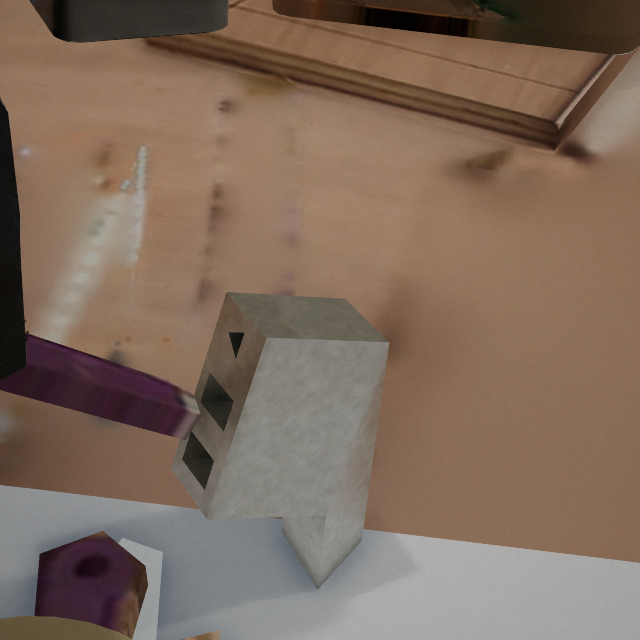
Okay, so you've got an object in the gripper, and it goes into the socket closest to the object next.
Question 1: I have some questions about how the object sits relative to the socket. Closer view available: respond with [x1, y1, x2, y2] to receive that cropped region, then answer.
[20, 240, 300, 520]
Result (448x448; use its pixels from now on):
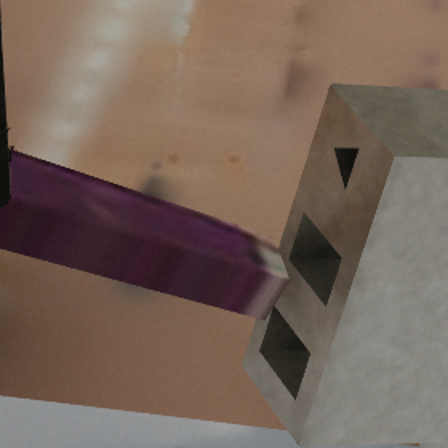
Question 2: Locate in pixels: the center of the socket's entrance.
(314, 258)
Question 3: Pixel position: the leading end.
(271, 278)
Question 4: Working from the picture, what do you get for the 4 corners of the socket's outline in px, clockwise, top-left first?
(303, 211), (342, 258), (326, 307), (288, 259)
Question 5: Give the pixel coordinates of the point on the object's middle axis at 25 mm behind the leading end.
(147, 241)
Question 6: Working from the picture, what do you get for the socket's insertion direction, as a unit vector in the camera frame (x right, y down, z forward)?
[0.83, 0.04, 0.56]
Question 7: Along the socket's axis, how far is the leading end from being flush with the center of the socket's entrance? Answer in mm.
6.3 mm
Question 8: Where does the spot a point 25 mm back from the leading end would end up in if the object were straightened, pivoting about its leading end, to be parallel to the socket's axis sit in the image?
(143, 278)
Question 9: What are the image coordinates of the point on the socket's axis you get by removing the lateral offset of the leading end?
(283, 258)
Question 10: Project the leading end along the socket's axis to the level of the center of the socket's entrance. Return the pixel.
(302, 278)
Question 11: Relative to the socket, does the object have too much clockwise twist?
Yes.
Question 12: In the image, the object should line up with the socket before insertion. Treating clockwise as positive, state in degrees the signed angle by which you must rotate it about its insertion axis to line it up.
-5.1°
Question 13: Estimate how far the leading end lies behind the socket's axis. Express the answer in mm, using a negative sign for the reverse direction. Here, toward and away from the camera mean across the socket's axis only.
4.3
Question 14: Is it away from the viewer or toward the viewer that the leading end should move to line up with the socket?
toward
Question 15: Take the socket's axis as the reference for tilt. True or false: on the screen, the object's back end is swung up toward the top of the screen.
True
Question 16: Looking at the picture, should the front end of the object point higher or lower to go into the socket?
higher
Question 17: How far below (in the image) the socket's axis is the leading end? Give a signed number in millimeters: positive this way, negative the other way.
3.6
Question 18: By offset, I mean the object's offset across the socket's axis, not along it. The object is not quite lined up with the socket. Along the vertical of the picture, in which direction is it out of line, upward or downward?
Downward
